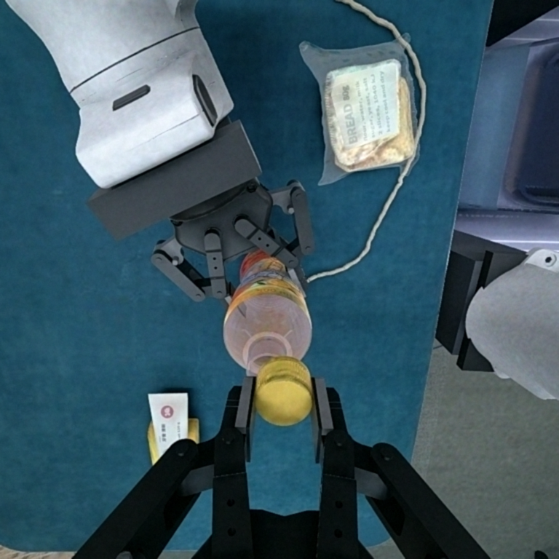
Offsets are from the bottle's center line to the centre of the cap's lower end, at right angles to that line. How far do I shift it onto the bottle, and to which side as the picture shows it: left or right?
9 mm to the left
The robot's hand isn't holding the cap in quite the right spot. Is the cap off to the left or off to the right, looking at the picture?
It's off to the right.
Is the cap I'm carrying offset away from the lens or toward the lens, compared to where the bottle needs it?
It's offset toward the lens.
